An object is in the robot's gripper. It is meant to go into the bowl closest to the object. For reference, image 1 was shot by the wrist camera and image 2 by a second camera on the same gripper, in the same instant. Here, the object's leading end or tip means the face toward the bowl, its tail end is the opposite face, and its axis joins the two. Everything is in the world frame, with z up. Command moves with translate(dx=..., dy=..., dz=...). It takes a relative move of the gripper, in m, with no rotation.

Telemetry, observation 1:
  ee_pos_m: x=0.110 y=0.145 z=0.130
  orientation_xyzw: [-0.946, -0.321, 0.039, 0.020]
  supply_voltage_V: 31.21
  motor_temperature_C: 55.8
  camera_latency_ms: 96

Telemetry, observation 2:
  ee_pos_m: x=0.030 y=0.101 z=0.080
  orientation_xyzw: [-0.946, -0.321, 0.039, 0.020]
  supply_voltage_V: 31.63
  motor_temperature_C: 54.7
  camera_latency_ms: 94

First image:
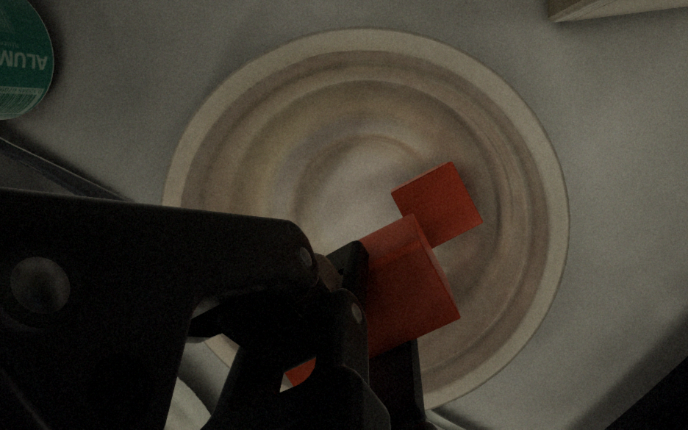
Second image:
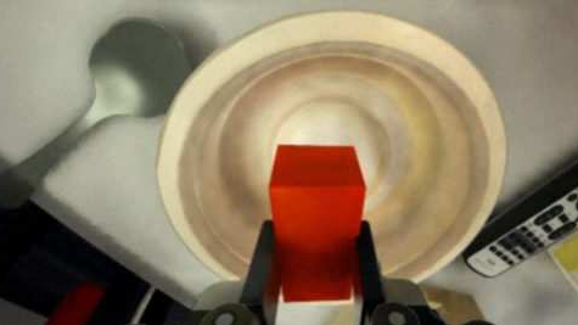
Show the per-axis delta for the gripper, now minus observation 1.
x=-0.080 y=-0.044 z=-0.050
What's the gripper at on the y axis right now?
0.101 m
